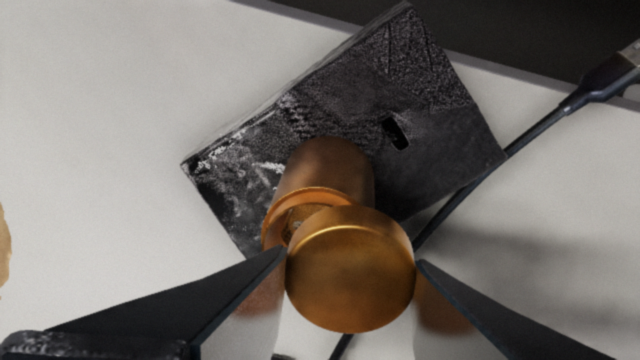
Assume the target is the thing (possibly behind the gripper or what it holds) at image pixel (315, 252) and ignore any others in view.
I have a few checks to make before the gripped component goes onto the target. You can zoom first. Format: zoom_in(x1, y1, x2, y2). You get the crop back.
zoom_in(160, 10, 510, 360)
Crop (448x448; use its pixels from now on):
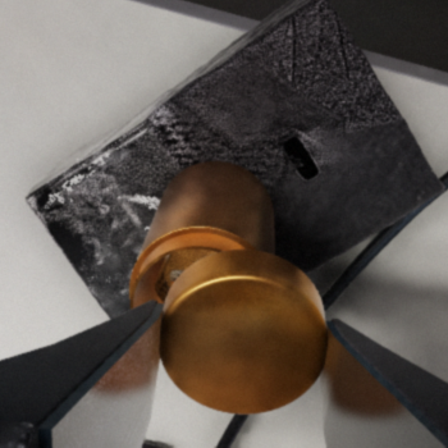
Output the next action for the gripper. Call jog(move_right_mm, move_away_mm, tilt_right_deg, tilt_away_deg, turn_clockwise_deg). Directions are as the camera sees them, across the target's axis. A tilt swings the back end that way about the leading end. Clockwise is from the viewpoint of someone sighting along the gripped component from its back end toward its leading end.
jog(-9.5, 2.8, -2, -4, 0)
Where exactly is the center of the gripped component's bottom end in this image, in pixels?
(243, 320)
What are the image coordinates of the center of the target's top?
(199, 310)
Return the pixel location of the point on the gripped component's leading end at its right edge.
(323, 329)
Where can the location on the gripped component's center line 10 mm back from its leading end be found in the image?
(242, 348)
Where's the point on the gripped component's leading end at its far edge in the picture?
(234, 384)
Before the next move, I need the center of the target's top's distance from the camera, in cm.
16.7 cm
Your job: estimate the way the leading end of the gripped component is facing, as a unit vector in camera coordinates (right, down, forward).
[0.06, -0.43, 0.90]
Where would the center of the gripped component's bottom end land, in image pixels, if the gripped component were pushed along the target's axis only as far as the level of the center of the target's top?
(244, 304)
